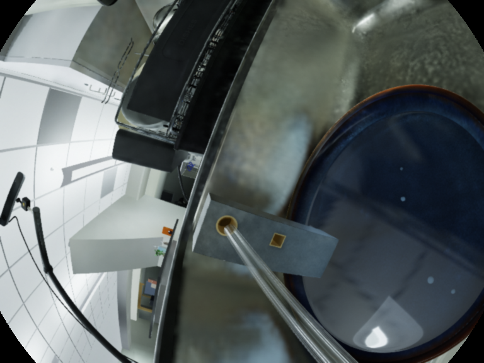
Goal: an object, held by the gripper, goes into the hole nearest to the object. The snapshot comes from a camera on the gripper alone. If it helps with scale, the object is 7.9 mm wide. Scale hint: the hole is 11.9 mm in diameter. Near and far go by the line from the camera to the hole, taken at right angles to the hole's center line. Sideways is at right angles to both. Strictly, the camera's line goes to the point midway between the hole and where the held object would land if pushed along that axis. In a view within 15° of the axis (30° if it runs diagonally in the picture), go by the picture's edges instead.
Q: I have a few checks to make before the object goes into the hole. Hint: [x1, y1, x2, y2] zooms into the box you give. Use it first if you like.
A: [180, 190, 280, 290]
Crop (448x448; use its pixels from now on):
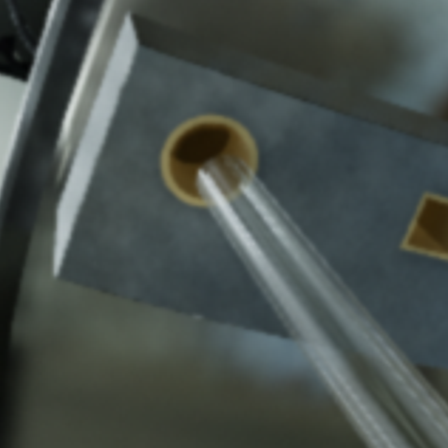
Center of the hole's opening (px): (209, 161)
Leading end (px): (222, 179)
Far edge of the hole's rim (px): (225, 195)
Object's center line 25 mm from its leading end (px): (282, 261)
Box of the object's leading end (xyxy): [196, 154, 248, 203]
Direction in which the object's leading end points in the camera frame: [-0.34, -0.17, 0.93]
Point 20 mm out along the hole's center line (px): (233, 212)
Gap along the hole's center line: 1 mm
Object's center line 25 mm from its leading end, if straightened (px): (256, 248)
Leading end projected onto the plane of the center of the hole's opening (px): (222, 177)

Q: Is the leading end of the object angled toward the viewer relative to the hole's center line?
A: Yes

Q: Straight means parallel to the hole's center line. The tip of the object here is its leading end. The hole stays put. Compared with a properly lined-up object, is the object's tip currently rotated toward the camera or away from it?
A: The tip is rotated 7.3° toward the camera.

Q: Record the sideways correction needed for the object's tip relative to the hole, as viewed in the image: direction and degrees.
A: Right, 4.8°

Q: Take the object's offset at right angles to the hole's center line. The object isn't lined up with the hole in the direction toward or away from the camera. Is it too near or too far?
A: Too far

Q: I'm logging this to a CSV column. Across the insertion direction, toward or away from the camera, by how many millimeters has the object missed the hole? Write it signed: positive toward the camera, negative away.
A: -3

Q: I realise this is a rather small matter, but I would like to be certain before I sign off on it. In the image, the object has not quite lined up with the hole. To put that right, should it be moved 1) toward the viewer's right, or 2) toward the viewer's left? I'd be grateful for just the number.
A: 2
